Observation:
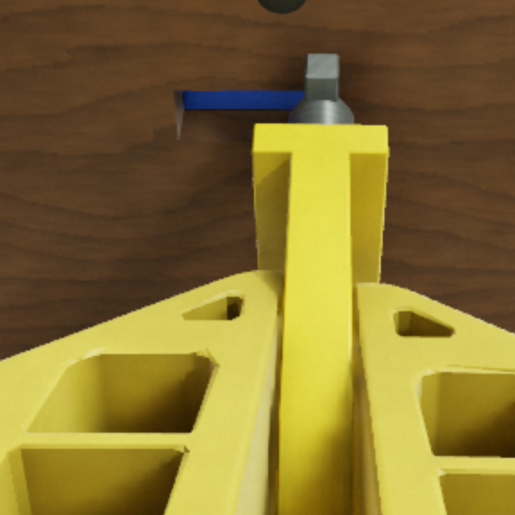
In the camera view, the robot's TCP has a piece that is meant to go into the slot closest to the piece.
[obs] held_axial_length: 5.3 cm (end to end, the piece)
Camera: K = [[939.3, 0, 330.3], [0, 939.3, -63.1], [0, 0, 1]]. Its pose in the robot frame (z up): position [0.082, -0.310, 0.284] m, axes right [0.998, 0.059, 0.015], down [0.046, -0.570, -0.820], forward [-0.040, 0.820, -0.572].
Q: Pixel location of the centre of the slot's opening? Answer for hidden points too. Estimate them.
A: (245, 116)
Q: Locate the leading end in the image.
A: (321, 99)
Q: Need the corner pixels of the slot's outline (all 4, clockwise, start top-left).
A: (173, 90), (314, 91), (313, 140), (179, 140)
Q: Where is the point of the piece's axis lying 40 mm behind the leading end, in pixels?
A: (316, 421)
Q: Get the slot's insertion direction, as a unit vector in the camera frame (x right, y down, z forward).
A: [-0.01, -0.55, 0.83]
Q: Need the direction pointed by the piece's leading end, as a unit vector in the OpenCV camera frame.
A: [0.00, -0.60, 0.80]
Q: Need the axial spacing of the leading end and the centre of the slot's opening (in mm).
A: 2 mm
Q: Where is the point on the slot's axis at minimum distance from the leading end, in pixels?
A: (244, 127)
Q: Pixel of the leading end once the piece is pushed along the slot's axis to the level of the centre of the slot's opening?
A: (321, 87)
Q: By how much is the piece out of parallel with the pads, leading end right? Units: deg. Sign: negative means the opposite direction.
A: -1
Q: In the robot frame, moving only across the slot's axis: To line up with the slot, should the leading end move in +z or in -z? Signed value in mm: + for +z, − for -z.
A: -5
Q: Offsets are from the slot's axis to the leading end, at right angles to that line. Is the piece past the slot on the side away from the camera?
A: No
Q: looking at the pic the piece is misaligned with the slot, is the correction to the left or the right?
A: to the left
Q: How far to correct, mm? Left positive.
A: 10 mm
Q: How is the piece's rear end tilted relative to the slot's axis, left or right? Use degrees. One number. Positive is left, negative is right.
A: 1
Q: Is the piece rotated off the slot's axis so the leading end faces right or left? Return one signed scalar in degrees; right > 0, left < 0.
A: 1
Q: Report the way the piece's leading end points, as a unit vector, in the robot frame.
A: [-0.05, 1.00, 0.03]
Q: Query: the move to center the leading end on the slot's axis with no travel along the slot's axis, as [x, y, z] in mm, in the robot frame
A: [-9.8, -0.8, -5.0]
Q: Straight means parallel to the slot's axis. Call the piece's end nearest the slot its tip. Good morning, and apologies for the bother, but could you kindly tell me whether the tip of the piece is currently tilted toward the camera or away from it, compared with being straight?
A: Toward
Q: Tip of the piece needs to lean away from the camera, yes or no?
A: Yes
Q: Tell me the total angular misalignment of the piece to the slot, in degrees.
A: 3 deg
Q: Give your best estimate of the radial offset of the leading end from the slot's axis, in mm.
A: 11 mm
